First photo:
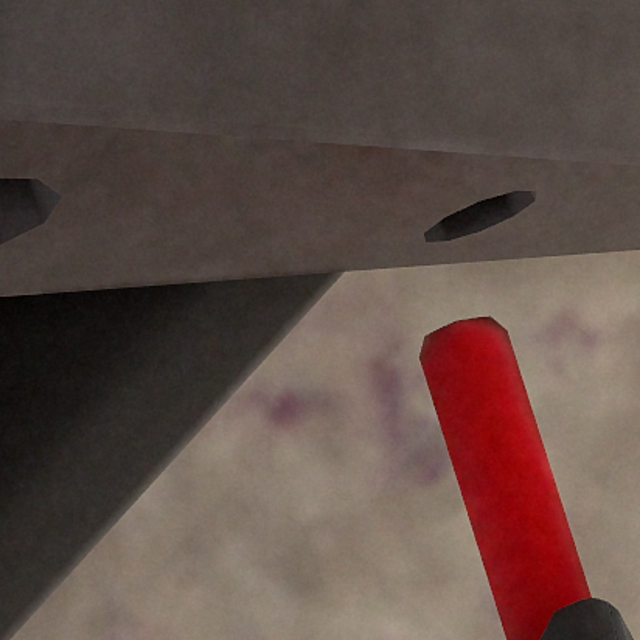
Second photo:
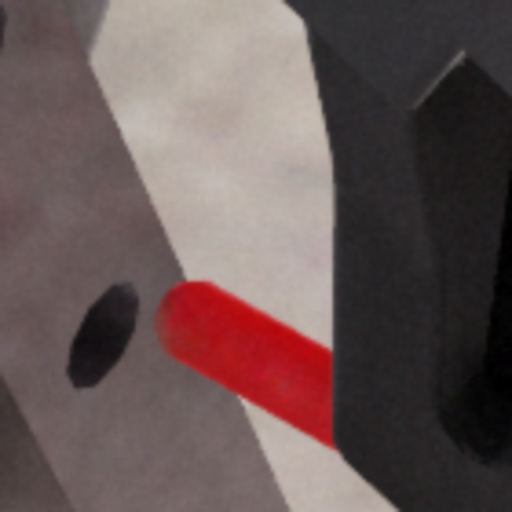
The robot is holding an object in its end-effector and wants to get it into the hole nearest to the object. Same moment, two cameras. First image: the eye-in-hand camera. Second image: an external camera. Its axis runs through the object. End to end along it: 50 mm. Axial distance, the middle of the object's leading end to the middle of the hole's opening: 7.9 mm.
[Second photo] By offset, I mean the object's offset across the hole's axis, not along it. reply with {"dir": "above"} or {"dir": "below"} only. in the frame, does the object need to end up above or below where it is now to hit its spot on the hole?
{"dir": "below"}

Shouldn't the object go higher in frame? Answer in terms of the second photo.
No

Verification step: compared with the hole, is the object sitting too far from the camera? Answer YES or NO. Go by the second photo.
NO

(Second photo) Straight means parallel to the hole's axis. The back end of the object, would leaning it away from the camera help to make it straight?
Yes

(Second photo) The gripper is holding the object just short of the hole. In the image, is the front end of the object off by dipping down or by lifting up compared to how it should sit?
up
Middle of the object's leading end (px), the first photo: [455, 320]
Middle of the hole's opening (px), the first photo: [480, 216]
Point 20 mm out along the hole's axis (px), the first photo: [579, 467]
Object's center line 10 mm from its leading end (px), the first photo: [501, 465]
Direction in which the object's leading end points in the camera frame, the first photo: [-0.30, -0.95, 0.07]
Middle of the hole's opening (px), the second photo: [103, 335]
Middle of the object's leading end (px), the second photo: [168, 306]
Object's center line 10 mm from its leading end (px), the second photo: [273, 366]
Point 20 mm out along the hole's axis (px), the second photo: [318, 446]
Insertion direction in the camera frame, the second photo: [-0.85, -0.43, 0.30]
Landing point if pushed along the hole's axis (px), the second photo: [82, 262]
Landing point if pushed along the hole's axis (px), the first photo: [412, 210]

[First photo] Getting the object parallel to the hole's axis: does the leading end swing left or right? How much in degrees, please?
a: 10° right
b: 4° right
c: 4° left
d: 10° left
c

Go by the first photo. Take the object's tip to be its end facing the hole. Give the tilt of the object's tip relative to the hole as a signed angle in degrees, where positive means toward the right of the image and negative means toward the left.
+4°
